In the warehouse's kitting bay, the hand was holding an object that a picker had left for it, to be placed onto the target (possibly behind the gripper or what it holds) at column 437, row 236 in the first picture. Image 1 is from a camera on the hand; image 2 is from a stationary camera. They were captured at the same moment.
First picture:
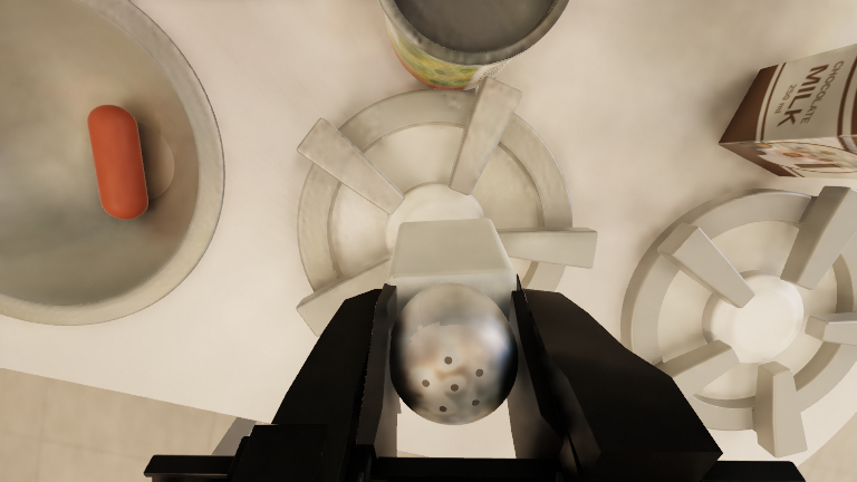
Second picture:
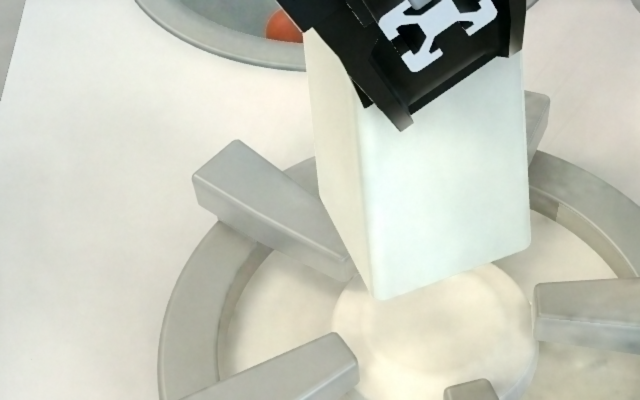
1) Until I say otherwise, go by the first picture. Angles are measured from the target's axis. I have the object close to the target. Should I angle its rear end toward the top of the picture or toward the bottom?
Top
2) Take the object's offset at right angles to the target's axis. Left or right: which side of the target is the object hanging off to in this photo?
right
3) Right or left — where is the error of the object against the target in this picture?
Right
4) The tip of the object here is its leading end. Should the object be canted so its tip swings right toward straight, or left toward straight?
Left
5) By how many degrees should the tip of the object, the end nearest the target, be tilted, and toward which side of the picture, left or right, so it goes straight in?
4° to the left
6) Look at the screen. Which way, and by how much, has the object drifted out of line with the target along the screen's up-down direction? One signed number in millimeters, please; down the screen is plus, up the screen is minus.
+3.1 mm
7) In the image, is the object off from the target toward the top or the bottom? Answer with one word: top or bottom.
bottom
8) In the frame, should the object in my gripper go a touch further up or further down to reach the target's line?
up
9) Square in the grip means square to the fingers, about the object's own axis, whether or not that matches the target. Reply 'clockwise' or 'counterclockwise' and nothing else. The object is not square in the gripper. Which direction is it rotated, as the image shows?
counterclockwise
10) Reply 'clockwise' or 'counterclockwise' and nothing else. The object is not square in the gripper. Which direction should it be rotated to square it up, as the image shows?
clockwise
